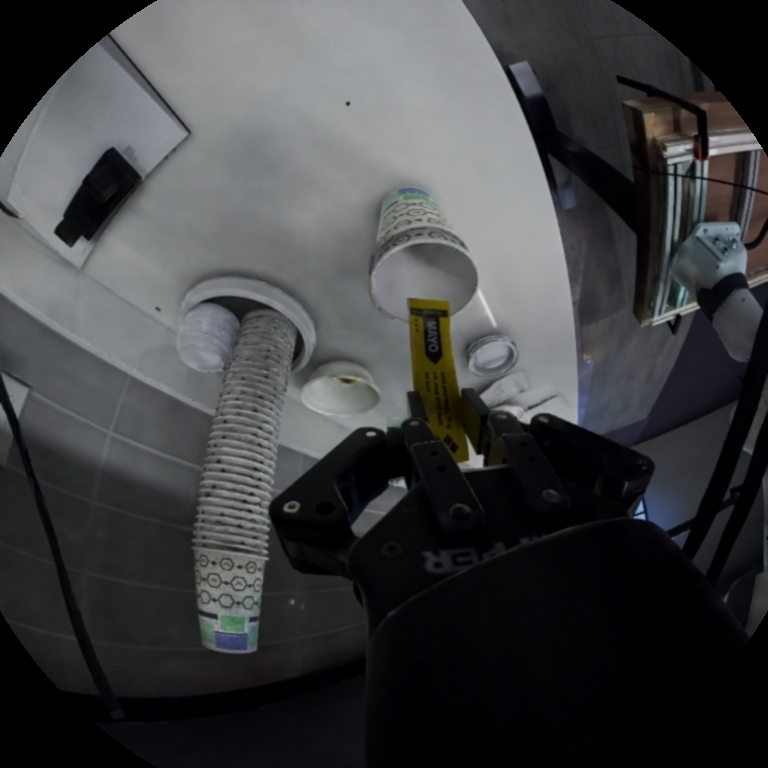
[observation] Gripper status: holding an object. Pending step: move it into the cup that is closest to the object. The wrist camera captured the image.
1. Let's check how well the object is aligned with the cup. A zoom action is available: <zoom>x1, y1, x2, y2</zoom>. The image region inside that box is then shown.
<zoom>240, 90, 620, 470</zoom>
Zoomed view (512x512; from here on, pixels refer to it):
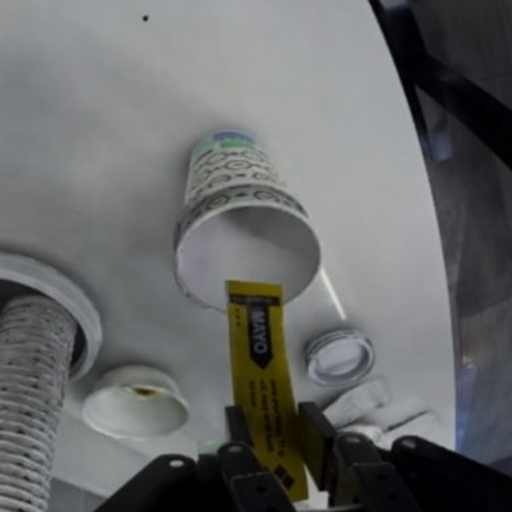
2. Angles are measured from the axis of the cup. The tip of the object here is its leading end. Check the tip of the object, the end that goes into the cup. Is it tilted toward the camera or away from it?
Toward the camera
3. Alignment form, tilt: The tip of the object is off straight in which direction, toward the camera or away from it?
The tip is off straight by 8.4° toward the camera.
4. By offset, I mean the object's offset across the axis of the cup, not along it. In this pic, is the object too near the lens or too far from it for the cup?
Too near
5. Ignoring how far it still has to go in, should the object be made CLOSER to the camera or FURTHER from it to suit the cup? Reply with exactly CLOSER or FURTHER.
FURTHER
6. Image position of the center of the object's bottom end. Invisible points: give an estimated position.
(253, 281)
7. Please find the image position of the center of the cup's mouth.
(249, 265)
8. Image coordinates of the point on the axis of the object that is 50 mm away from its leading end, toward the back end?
(264, 369)
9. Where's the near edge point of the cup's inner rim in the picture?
(237, 207)
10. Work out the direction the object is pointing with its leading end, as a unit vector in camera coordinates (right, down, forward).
[-0.03, -0.92, 0.39]
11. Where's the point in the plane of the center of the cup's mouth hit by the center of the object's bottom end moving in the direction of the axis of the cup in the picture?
(245, 243)
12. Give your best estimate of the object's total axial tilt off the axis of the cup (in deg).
8.8°
